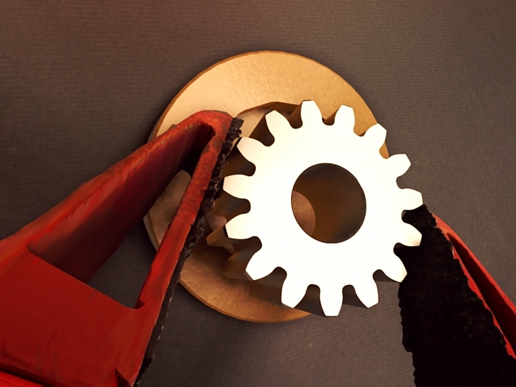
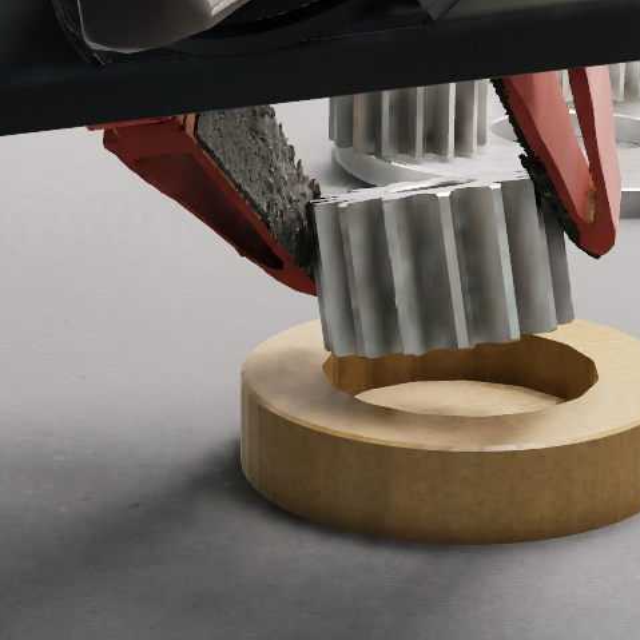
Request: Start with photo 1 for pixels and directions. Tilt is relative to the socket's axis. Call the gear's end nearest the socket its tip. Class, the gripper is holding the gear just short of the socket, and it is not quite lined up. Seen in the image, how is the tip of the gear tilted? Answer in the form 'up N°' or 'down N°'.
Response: down 11°

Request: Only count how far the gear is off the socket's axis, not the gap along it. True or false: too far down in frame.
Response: True

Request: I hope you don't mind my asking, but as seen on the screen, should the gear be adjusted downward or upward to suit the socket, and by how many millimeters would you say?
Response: Upward, 8.3 mm

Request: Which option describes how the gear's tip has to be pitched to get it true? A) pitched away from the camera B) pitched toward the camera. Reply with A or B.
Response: B

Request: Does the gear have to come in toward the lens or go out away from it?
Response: out

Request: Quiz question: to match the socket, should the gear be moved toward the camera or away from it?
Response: Away from it
